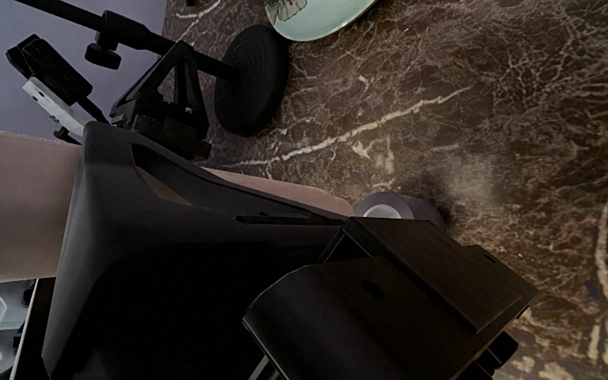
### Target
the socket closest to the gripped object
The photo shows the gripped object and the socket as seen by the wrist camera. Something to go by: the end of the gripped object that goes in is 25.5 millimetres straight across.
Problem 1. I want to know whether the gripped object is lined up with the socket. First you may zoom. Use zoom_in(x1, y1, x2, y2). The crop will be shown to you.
zoom_in(290, 150, 430, 290)
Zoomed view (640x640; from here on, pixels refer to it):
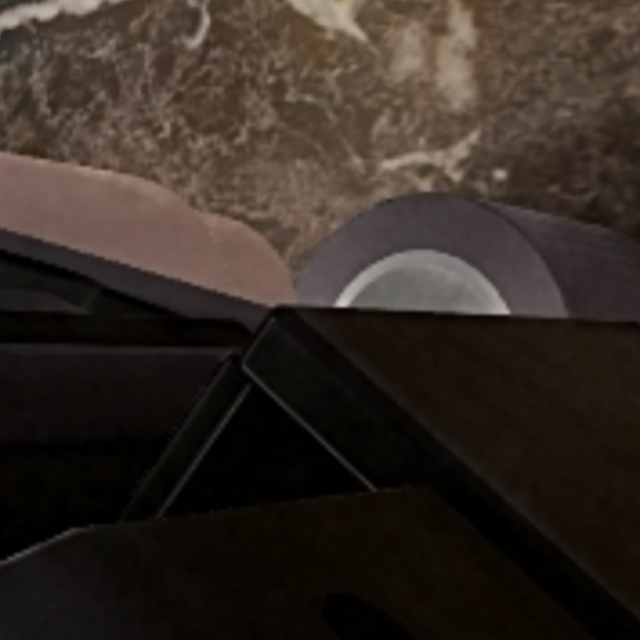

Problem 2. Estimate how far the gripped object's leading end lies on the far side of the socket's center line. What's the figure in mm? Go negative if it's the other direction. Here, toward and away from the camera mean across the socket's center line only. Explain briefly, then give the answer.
Leading end at (207, 320), socket at (413, 376)
Gap along the axis ≈ 32.5 mm
Pushed straight in, it lands at (376, 341)
Its miss has a component of 40.1 px further from the camera
Scale that way ≈ 6.25 px/mm
Offset = 40.1 / 6.25 = 6.4 mm
Final answer: 6.4

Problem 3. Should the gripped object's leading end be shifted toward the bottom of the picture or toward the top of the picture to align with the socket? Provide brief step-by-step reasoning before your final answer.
Leading end at (207, 320), socket at (413, 376)
Gap along the axis ≈ 32.5 mm
Pushed straight in, it lands at (376, 341)
Its miss has a component of 30.2 px toward the top of the picture
Scale that way ≈ 7.74 px/mm
Offset = 30.2 / 7.74 = 3.9 mm
Final answer: down

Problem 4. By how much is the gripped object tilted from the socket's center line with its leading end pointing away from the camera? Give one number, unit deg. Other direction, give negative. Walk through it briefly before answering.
If it were straight, the gripped object would be seen about 43° from end-on
It's seen about 31° from end-on
Its rear end leans 43 - 31 = 12° nearer to the camera, so its leading end points further from the camera
Final answer: 12
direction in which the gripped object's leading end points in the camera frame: [0.57, 0.08, 0.81]
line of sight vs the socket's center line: 37 degrees
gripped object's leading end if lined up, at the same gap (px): (244, 358)
